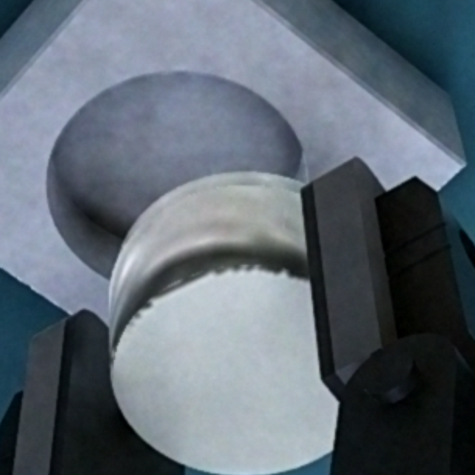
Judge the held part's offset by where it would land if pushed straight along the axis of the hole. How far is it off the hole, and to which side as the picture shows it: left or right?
8 mm to the right
